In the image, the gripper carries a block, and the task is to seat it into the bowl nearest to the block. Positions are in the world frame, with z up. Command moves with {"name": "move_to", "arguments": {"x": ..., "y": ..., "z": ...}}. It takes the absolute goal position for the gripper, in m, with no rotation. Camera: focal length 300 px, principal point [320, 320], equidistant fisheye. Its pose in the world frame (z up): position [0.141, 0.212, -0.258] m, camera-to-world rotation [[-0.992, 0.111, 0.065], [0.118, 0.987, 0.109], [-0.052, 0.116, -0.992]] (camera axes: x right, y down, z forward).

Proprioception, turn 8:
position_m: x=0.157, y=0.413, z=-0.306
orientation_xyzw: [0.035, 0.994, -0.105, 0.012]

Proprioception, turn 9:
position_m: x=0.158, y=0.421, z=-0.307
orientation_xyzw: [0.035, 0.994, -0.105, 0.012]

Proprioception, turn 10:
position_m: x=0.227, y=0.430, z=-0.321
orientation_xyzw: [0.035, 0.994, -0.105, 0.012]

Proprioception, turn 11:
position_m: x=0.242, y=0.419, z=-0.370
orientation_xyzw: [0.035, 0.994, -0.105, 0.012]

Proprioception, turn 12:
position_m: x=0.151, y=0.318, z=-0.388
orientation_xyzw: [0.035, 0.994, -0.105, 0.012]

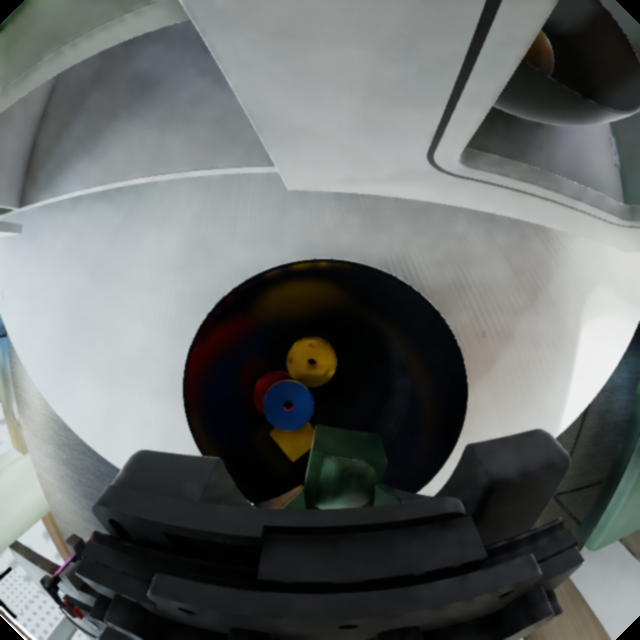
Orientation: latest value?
[0.035, 0.994, -0.105, 0.012]
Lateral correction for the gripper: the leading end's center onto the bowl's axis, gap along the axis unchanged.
{"name": "move_to", "arguments": {"x": 0.159, "y": 0.291, "z": -0.388}}
